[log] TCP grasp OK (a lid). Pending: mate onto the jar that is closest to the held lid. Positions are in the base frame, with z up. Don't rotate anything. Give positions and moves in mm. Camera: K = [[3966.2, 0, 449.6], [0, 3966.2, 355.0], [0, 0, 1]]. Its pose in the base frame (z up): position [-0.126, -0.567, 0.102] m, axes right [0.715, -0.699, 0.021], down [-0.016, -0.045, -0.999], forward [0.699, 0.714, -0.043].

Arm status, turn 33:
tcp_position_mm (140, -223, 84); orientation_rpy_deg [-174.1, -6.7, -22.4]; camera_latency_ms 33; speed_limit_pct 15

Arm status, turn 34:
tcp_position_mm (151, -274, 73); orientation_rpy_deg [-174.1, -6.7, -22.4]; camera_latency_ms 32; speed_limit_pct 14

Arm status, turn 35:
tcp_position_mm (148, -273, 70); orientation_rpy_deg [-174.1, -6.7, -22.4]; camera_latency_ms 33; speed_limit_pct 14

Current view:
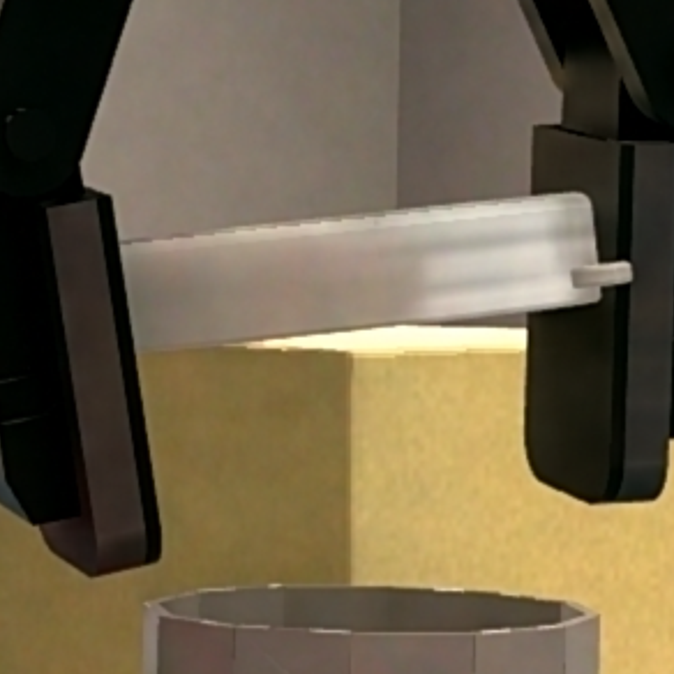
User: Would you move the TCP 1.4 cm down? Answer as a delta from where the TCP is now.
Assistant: (0, 0, -14)
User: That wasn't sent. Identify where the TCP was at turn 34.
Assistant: (151, -274, 73)
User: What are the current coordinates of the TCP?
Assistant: (148, -273, 70)
